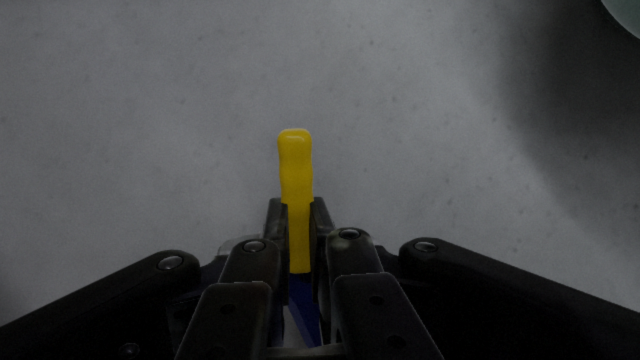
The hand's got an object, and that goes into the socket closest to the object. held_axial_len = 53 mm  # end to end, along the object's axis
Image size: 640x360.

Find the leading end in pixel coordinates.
(300, 268)
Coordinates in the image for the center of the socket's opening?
(317, 266)
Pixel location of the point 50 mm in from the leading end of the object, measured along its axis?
(294, 138)
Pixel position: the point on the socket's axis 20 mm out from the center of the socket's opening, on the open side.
(302, 226)
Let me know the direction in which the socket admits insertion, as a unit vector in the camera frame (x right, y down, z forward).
[0.26, 0.83, 0.49]
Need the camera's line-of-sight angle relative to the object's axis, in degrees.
58 degrees
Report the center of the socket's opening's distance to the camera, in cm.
13.4 cm
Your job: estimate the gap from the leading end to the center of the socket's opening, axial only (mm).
1 mm
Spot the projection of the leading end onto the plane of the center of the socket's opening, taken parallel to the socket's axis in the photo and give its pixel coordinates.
(301, 270)
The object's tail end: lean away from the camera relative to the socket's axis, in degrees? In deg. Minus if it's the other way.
9
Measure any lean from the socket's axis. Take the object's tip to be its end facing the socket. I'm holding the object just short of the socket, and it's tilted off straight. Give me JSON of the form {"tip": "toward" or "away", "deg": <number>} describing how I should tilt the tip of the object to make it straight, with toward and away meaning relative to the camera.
{"tip": "away", "deg": 9}
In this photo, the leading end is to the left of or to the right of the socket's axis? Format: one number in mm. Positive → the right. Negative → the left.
-6
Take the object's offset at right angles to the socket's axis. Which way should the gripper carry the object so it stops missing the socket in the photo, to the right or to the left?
It should carry it to the right.
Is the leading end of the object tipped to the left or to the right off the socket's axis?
Left
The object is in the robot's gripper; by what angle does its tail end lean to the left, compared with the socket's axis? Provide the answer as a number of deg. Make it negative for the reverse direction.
-17
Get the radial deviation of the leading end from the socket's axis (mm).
6 mm
